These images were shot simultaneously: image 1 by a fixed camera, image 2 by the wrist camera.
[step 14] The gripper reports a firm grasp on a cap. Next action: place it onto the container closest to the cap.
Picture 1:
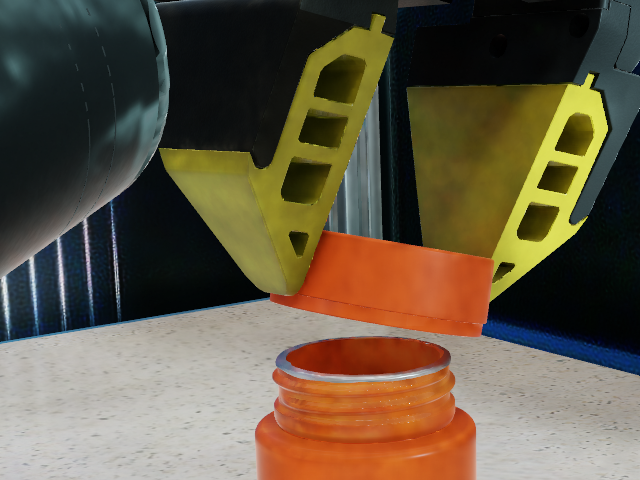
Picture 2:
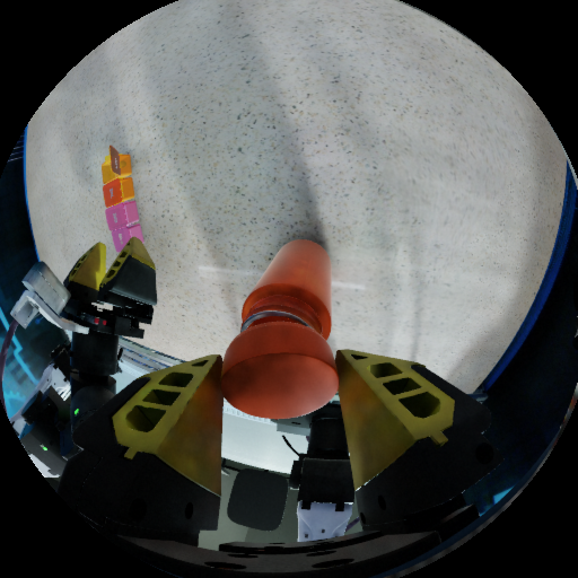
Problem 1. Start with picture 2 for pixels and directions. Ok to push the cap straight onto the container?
No. Tilt the cap's tail end 14.2° to the left and 3.5° further from the camera, pivoting on its leading end. Move the cap 2.4 mm to the left and 1.8 mm nearer to the camera. Then push it straight on.
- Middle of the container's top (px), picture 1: (363, 355)
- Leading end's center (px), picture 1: (374, 318)
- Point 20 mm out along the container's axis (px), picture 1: (360, 271)
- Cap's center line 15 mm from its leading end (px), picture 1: (385, 254)
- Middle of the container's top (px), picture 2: (278, 345)
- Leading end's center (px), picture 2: (278, 362)
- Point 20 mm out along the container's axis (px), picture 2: (268, 376)
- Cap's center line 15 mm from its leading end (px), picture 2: (280, 387)
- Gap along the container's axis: 8.9 mm
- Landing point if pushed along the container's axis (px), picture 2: (282, 349)
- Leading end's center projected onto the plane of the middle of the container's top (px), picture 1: (375, 355)
